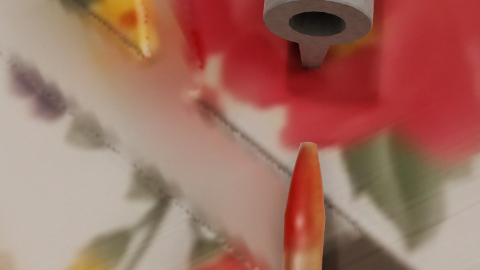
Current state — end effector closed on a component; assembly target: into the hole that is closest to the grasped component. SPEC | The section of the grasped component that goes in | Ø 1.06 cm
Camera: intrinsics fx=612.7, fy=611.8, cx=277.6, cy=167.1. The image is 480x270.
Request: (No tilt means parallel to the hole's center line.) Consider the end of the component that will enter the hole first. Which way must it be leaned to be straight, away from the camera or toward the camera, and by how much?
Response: Toward the camera, 2°
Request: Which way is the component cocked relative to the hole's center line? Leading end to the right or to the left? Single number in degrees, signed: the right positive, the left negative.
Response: -1
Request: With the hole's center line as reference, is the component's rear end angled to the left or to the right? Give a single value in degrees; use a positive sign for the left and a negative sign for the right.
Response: -1
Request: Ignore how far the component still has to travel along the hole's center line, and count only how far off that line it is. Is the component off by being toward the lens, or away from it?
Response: Away from the lens, 3 mm.
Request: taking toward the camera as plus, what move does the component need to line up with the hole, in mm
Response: +3 mm
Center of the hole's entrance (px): (317, 24)
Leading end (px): (308, 144)
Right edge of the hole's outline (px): (346, 26)
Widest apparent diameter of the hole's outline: 58 px
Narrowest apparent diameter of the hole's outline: 24 px
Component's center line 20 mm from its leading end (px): (304, 218)
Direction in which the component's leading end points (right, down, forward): [0.06, -0.97, 0.23]
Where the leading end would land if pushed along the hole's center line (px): (317, 28)
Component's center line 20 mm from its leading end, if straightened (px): (302, 219)
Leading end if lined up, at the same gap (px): (308, 141)
